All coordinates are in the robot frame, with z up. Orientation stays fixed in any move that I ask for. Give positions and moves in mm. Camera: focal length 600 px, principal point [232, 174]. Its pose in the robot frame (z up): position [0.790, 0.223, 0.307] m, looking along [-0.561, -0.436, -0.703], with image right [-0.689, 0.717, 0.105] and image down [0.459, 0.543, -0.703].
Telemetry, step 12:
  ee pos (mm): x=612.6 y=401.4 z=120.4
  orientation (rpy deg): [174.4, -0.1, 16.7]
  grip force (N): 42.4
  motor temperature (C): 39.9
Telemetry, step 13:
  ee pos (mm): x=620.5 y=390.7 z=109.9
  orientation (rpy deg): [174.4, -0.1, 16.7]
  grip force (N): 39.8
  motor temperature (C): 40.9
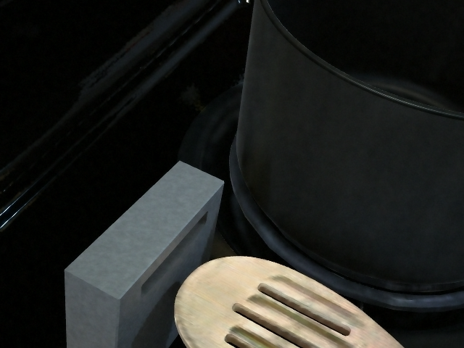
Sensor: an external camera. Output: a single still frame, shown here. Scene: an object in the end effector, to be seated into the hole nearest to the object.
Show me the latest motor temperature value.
40.9 C
